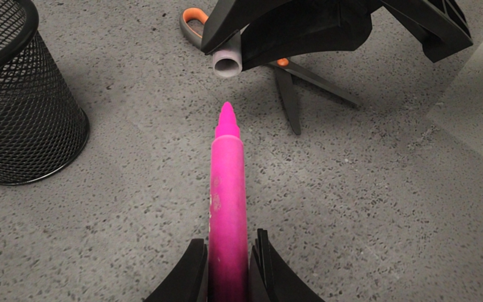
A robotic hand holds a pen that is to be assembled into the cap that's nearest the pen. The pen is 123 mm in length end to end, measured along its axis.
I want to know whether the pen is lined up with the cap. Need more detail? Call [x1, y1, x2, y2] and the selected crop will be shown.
[160, 40, 290, 170]
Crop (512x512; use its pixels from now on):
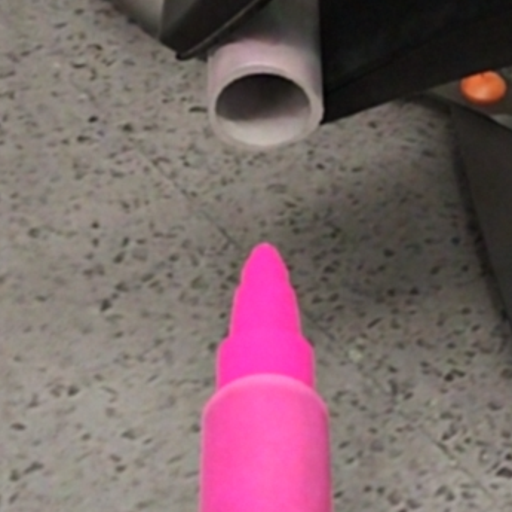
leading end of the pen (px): (264, 246)
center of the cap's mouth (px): (263, 109)
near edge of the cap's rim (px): (262, 72)
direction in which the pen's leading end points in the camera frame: [-0.03, -0.85, 0.53]
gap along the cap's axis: 1.61 cm
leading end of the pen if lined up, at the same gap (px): (264, 203)
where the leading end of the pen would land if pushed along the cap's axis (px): (263, 155)

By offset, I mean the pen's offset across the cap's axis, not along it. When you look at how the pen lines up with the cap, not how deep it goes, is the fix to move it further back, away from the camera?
No

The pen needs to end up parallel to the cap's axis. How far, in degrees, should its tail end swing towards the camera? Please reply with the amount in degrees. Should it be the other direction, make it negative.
0
